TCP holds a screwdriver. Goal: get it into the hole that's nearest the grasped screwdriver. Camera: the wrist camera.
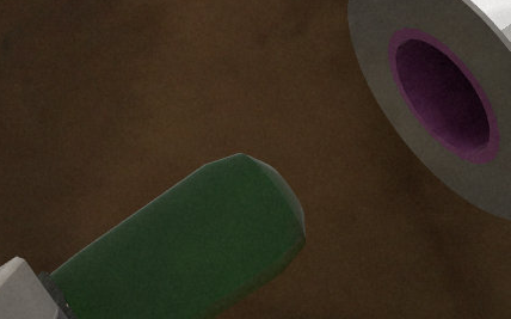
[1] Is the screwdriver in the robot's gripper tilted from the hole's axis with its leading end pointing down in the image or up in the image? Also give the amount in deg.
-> up, 1°

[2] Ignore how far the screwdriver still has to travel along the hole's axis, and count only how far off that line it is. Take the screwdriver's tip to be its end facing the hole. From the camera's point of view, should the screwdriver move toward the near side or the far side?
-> Toward the far side.

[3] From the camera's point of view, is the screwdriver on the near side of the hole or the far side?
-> The near side.

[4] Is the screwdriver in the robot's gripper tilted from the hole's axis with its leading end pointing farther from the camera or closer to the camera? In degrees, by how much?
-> 0°

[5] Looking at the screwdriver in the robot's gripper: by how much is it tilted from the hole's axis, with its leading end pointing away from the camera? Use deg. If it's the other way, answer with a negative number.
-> 0

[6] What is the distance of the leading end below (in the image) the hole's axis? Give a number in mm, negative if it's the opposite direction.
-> -0.6

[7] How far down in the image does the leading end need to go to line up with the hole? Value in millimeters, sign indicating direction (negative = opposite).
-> 0.6
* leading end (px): (285, 191)
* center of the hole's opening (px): (439, 96)
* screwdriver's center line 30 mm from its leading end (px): (152, 278)
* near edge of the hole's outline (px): (468, 79)
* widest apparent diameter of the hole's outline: 136 px
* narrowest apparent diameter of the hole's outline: 60 px
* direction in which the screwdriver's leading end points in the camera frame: [0.84, -0.54, 0.03]

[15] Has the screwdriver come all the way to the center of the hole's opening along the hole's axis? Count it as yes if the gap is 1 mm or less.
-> no
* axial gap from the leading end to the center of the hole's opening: 35.3 mm
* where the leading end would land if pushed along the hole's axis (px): (441, 92)
